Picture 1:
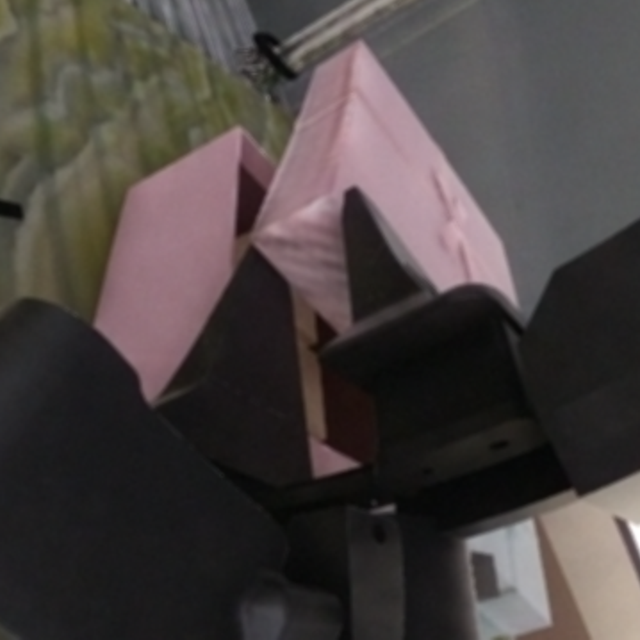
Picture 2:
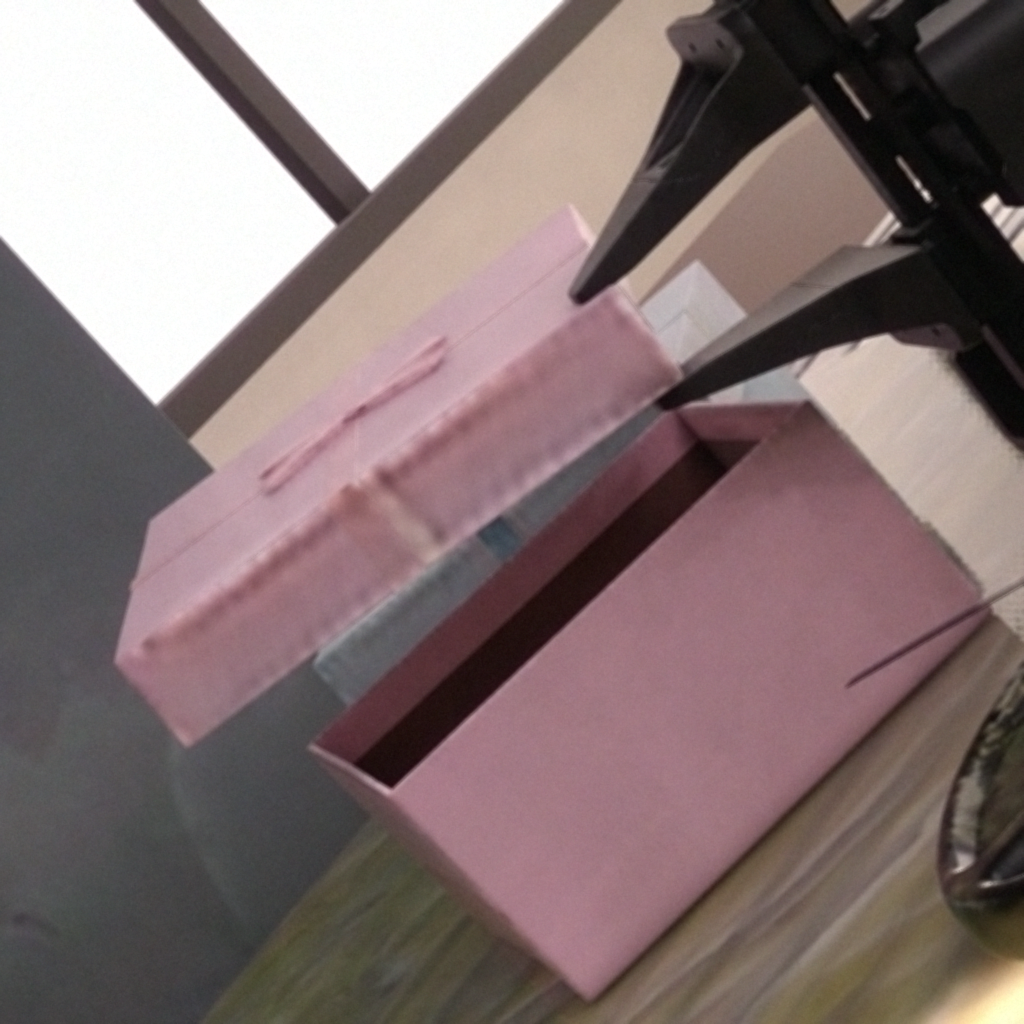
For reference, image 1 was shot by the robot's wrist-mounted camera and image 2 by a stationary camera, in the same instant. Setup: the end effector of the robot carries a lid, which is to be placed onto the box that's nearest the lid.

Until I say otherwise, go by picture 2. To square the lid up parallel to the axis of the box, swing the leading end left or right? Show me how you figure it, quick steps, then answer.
Leading end at (426, 497)
30 mm back along its center line: (357, 409)
If it were straight, that would be at (350, 414)
The difference has a component of 8.0 px right
At about 3.79 px/mm, that's 8.0 / 3.79 = 2.1 mm
Its back end leans asin(2.1 / 30) = 4° that way, so its leading end points left
Answer: right
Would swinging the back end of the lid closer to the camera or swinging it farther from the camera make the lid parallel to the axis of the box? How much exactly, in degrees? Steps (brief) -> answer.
If it were straight, the lid would be seen about 83° from end-on
It's seen about 79° from end-on
Its back end leans 83 - 79 = 4° closer to the camera, so its leading end points farther from the camera
Answer: 4 deg farther
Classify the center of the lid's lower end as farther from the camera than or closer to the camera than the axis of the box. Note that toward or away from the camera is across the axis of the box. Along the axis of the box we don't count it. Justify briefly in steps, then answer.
Picture 2: leading end at (426, 497), box at (541, 584)
Picture 1: leading end at (395, 258), box at (331, 317)
Let g be the gap along the axis, d the offset away from picture 2's camera, and s the offset to the right in picture 2
s ≈ -7.2 mm
In picture 2 it looks 37.3 mm out along the axis: 0.99 g + 0.17 d = 37.3
In picture 1 it looks -11.8 mm across the axis (down is positive): 0.73 d + 0.68 s = -11.8
Solving: g = 39.3 mm, d = -9.5 mm
Answer: closer
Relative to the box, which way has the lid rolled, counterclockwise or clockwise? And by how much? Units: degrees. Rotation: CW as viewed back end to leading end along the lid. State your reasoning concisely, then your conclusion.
Across its leading end, its midline runs from (198, 668) to (658, 324)
Matched to the box, that would run from (202, 682) to (646, 317)
So it's rolled about 14° clockwise
Answer: 14 deg clockwise
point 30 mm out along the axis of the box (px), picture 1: (389, 290)
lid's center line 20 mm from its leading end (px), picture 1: (435, 238)
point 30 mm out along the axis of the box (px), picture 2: (467, 502)
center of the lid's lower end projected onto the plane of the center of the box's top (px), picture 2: (525, 606)
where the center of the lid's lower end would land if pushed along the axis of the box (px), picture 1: (320, 294)
